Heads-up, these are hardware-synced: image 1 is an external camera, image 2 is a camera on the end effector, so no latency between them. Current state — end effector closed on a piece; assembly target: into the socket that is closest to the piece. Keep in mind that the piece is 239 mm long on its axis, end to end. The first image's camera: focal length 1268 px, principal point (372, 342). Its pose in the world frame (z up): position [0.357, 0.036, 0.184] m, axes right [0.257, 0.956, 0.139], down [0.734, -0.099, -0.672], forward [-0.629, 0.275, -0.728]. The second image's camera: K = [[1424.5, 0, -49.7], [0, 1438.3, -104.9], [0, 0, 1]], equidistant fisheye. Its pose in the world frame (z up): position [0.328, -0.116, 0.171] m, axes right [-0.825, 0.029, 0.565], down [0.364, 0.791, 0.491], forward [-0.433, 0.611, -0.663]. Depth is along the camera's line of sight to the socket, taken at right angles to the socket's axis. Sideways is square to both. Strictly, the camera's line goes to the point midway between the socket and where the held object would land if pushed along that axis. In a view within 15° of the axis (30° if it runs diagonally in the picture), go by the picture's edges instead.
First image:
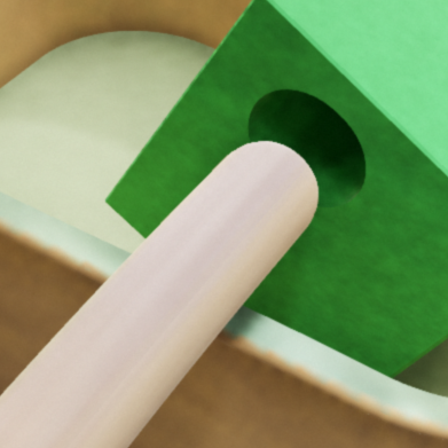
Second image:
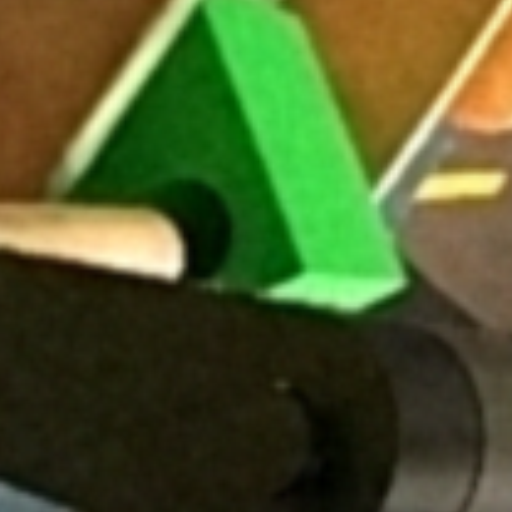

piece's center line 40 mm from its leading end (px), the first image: (141, 343)
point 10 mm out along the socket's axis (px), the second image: (150, 231)
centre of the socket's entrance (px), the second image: (179, 235)
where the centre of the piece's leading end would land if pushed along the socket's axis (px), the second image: (187, 258)
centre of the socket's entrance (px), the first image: (306, 150)
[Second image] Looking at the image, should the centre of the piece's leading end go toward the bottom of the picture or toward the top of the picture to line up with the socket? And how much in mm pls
up, 3.8 mm
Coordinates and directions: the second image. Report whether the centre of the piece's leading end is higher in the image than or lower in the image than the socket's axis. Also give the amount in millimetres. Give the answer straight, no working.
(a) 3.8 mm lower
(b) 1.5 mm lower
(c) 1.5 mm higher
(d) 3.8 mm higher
a
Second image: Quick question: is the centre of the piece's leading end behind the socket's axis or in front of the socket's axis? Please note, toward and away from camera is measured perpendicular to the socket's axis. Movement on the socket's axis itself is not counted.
in front
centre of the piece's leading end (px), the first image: (281, 175)
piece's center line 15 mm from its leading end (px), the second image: (104, 255)
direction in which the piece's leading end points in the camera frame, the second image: [0.64, 0.19, 0.74]
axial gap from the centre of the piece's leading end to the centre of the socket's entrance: 11.6 mm
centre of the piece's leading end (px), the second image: (153, 254)
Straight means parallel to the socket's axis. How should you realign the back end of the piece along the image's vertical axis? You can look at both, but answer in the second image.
Tilt it up
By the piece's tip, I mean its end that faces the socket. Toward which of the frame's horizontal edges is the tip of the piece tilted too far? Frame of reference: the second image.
Toward the top edge
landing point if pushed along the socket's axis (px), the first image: (320, 135)
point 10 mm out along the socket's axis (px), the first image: (273, 184)
